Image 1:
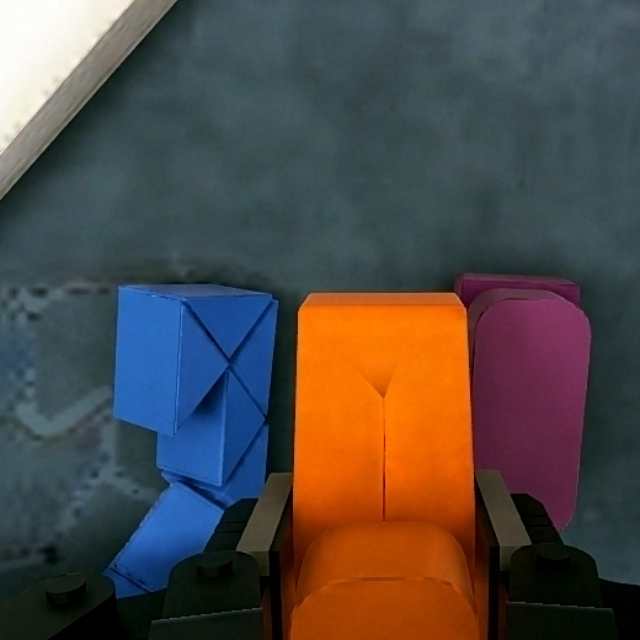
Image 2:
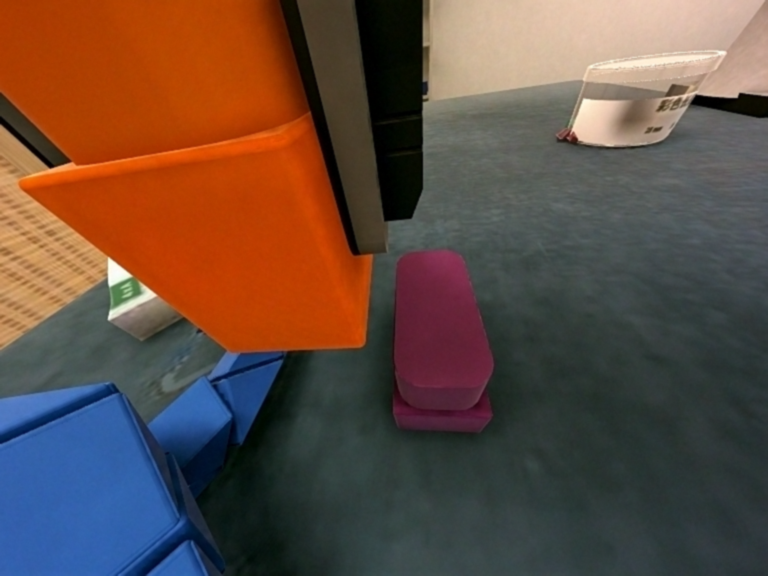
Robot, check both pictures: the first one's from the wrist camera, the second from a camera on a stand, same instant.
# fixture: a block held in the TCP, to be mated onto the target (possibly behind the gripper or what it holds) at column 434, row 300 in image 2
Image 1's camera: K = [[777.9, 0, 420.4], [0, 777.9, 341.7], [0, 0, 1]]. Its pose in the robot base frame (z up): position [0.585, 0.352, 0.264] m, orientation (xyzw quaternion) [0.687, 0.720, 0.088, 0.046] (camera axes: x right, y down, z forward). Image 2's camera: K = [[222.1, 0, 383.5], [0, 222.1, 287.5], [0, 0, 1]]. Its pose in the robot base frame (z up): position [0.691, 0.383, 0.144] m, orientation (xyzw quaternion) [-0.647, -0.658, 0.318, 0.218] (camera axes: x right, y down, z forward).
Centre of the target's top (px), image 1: [526, 422]
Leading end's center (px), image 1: [384, 440]
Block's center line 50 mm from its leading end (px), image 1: [382, 544]
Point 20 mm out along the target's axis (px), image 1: [543, 448]
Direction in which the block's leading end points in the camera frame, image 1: [-0.04, -0.19, 0.98]
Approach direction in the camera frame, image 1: [-0.05, -0.19, 0.98]
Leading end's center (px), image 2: [324, 259]
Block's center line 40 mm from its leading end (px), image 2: [255, 93]
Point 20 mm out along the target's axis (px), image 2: [436, 255]
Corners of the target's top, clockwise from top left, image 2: [396, 252], [461, 248], [504, 389], [389, 387]
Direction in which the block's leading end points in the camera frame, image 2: [0.14, 0.70, 0.70]
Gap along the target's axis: 20.3 mm
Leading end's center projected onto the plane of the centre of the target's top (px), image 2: [341, 301]
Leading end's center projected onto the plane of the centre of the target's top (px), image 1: [384, 413]
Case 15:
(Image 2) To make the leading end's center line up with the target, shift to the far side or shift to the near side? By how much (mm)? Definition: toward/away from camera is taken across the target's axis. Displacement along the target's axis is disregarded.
Near side, 7.5 mm
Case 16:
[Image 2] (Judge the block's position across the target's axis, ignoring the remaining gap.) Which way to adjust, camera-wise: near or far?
Near.
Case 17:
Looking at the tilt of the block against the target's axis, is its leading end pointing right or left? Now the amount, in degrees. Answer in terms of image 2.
Right, 1°
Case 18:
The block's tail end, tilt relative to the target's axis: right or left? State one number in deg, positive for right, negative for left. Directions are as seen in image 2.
-1
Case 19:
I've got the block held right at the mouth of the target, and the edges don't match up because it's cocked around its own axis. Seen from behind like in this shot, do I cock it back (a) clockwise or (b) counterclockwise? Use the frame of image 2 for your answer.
a
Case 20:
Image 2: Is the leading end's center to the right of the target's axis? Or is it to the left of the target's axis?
Left
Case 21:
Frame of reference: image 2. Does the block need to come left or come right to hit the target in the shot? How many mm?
Right, 33.9 mm
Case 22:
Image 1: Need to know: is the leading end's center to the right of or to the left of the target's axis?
Left
